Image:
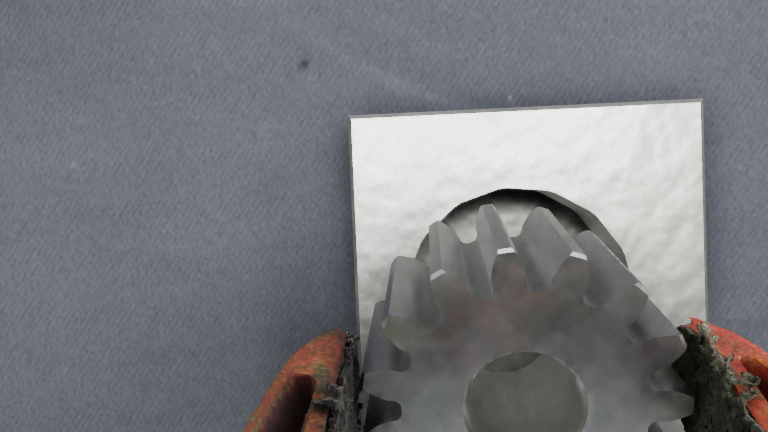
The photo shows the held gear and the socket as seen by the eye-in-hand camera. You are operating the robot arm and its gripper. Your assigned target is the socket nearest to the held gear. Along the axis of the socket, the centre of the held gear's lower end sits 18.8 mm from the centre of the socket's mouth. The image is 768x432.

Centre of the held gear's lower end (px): (502,328)
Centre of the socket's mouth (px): (518,301)
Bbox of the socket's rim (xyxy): [406, 189, 634, 413]
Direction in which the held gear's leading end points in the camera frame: [0.06, -0.24, 0.97]
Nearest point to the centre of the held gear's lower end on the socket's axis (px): (536,321)
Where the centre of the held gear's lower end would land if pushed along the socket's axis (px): (489,308)
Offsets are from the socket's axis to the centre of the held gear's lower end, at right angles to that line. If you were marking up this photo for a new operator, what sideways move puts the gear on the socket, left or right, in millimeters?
Right, 6 mm
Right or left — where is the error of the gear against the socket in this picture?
Left
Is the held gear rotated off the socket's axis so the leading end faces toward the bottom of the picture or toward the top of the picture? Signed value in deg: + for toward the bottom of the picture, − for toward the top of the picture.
-11
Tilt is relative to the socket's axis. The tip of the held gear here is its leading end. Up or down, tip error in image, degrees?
Up 11°
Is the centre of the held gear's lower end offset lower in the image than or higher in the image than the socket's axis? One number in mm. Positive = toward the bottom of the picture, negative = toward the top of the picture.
1
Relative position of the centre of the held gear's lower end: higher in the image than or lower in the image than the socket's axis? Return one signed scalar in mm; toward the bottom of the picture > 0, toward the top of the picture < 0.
1
